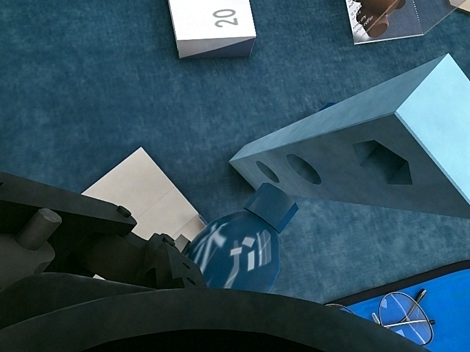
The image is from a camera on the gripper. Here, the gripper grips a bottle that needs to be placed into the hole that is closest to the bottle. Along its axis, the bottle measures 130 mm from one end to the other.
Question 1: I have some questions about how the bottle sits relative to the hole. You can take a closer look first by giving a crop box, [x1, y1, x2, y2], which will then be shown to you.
[160, 130, 370, 340]
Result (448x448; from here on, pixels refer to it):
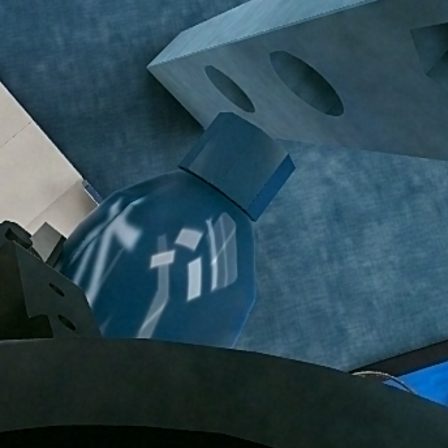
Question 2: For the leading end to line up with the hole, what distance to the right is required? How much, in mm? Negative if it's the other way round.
-0.7
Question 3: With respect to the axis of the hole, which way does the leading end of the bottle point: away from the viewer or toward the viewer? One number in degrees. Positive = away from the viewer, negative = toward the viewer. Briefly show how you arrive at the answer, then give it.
If it were straight, the bottle would be seen about 77° from end-on
It's seen about 78° from end-on
Its tail end leans 78 - 77 = 1° away from the viewer, so its leading end points toward the viewer
Final answer: -1
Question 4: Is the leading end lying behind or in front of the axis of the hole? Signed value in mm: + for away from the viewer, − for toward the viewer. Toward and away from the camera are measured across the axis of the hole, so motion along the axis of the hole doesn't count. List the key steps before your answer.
Leading end at [257, 139], hole at [305, 83]
Gap along the axis ≈ 19.0 mm
Pushed straight in, it lands at [310, 82]
Its miss has a component of 4.7 px toward the viewer
Scale that way ≈ 1.39 px/mm
Offset = 4.7 / 1.39 = 3.4 mm
Final answer: -3.4
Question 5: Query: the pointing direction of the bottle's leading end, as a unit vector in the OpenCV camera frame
[0.61, -0.77, 0.17]
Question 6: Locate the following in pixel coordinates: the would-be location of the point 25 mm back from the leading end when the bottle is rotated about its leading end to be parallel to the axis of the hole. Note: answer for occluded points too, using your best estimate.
[183, 218]
